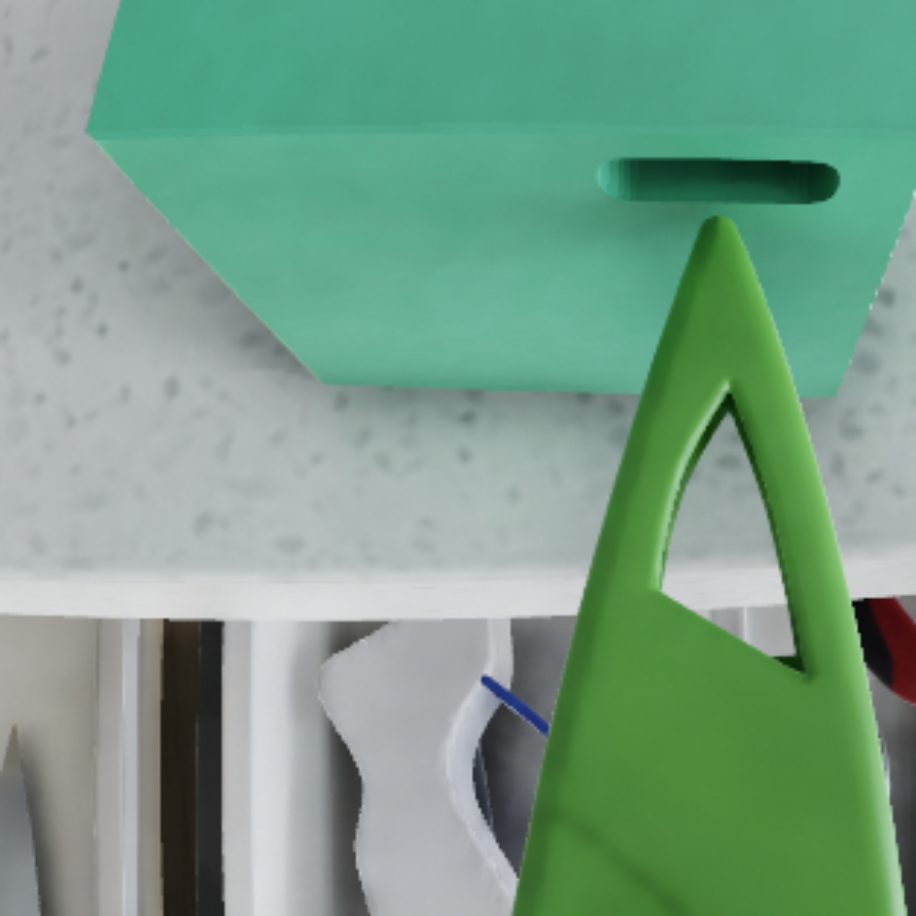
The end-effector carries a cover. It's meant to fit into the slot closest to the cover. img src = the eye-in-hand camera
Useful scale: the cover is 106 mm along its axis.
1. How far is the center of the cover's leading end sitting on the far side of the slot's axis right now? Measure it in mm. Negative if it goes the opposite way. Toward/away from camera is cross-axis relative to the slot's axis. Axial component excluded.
+5.0

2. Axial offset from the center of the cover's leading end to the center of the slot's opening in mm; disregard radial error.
1.3 mm

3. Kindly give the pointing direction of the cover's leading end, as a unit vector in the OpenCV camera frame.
[0.06, -0.90, 0.44]

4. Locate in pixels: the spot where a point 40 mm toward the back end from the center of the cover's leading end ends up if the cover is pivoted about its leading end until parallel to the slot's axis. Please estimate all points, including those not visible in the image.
(703, 843)

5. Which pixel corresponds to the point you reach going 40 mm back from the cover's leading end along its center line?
(699, 846)

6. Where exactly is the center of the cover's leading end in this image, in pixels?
(719, 230)

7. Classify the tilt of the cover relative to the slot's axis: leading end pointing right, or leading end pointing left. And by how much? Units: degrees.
0°

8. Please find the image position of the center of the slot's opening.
(718, 181)

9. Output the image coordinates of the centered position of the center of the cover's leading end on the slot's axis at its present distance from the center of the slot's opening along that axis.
(718, 198)

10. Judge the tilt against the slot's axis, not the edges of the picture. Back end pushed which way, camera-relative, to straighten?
Away from the camera.

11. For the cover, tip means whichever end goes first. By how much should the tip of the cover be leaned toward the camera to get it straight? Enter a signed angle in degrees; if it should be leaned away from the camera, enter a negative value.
6°

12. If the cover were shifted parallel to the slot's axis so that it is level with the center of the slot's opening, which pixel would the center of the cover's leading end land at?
(719, 213)

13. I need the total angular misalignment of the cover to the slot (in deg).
6°
